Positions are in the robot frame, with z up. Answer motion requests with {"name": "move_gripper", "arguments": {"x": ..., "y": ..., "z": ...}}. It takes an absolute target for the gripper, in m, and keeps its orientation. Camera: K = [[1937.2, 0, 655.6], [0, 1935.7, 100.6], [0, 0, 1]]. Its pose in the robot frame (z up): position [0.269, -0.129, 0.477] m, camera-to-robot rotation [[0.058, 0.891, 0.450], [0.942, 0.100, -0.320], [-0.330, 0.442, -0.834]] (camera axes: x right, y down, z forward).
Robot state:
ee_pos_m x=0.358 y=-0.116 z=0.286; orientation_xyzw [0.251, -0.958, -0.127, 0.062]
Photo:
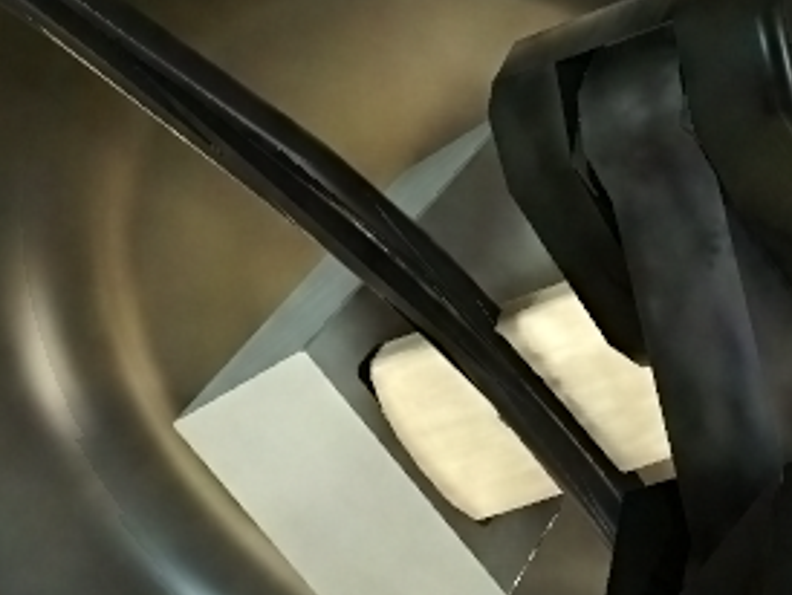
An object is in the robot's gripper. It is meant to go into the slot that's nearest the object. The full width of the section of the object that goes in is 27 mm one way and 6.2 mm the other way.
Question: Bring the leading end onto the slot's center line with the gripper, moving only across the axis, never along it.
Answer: {"name": "move_gripper", "arguments": {"x": 0.360, "y": -0.115, "z": 0.282}}
